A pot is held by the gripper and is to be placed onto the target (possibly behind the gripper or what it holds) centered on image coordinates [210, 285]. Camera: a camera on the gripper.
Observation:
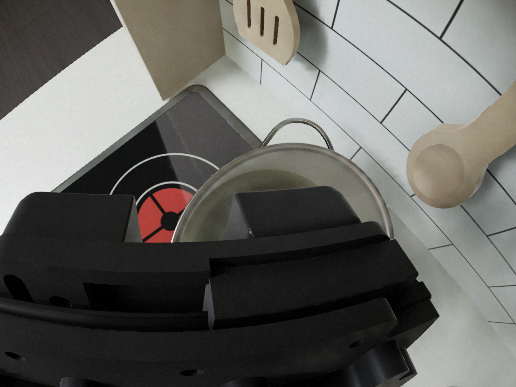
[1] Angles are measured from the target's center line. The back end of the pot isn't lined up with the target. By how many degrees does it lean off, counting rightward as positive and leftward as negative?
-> +14°

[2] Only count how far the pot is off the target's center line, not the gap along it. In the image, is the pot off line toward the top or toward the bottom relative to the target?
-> Toward the top

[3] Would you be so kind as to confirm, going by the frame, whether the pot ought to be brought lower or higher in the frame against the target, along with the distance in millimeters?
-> Lower, 17.9 mm

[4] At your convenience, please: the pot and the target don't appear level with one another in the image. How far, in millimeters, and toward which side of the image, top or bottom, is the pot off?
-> Toward the top, 17.9 mm

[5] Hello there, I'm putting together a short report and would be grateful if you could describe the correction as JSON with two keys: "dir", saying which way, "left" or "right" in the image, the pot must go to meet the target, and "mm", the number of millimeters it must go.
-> {"dir": "left", "mm": 36.1}

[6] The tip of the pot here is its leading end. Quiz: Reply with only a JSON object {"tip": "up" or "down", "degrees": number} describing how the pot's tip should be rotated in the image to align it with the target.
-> {"tip": "down", "degrees": 9}
